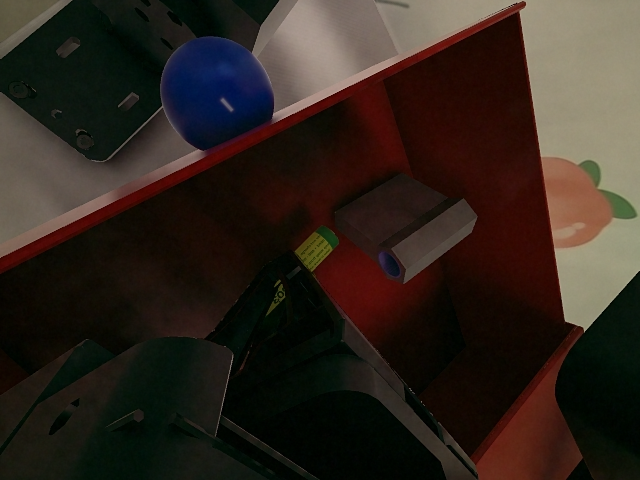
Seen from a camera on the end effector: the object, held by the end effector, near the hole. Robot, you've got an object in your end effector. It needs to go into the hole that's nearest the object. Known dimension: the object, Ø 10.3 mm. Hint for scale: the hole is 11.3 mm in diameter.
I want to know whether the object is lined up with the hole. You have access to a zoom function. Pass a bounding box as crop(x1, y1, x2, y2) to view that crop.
crop(250, 150, 420, 320)
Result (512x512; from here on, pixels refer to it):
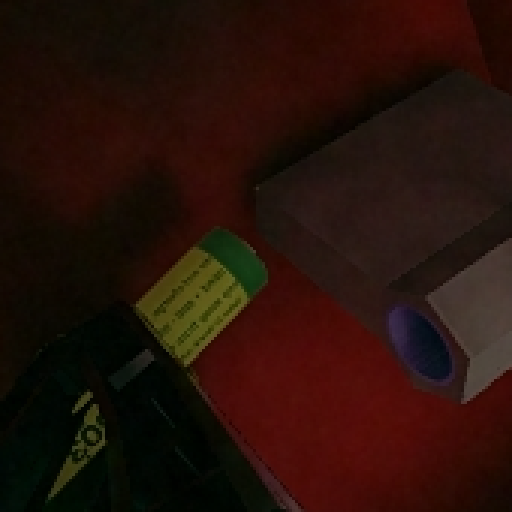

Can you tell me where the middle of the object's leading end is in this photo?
(247, 247)

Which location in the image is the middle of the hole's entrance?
(419, 344)

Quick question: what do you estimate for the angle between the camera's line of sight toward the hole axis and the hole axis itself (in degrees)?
60

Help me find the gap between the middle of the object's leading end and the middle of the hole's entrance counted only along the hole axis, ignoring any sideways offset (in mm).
11.4

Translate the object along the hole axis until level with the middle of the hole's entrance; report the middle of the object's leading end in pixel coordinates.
(311, 208)

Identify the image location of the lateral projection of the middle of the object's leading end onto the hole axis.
(355, 390)

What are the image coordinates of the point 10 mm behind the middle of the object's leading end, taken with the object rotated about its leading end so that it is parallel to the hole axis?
(187, 284)

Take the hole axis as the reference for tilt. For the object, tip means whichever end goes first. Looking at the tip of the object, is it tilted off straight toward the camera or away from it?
Toward

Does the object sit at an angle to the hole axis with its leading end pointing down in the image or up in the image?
Up

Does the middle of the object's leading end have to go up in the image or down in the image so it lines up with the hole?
Down

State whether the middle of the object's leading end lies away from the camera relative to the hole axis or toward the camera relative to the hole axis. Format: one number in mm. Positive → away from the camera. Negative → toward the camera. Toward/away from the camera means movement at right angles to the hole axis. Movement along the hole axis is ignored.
3.3

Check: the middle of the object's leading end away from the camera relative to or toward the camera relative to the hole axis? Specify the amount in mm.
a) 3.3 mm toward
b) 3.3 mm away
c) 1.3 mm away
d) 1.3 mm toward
b
